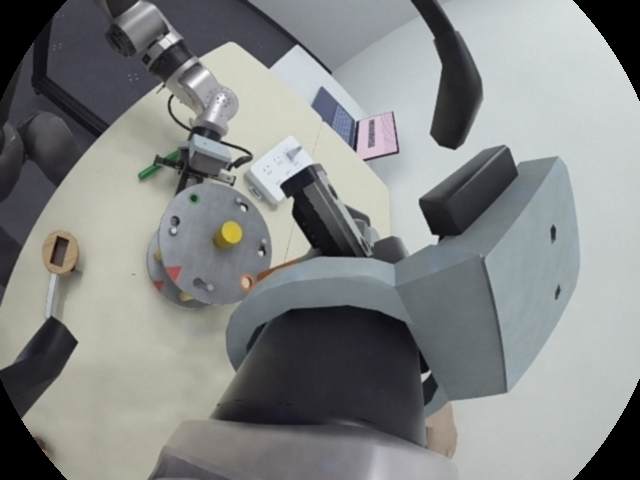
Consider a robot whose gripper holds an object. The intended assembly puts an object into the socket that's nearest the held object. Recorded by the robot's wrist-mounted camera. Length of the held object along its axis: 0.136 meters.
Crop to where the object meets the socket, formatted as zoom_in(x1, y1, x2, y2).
zoom_in(190, 240, 290, 340)
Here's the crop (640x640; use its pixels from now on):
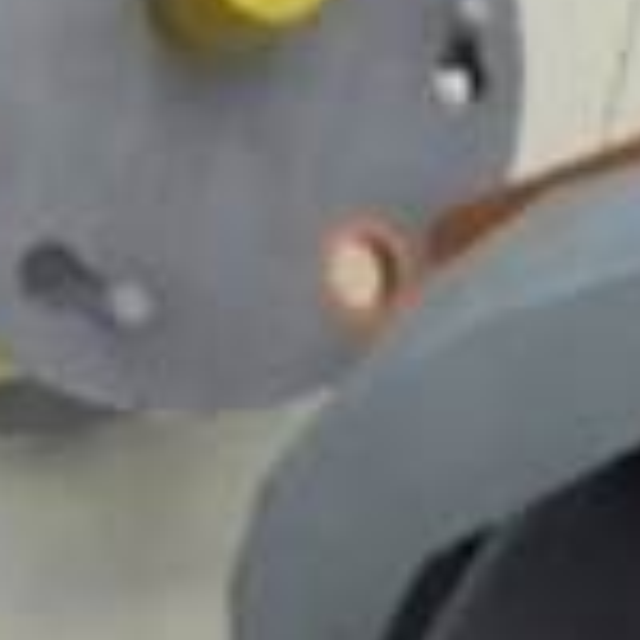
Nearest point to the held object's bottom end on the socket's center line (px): (425, 253)
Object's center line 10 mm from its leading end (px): (480, 236)
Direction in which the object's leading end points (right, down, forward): [-0.71, 0.30, 0.64]
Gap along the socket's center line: 20 mm
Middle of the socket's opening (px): (365, 270)
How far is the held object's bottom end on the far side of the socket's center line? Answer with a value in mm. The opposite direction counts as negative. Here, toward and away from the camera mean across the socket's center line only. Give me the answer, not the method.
4
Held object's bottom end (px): (447, 248)
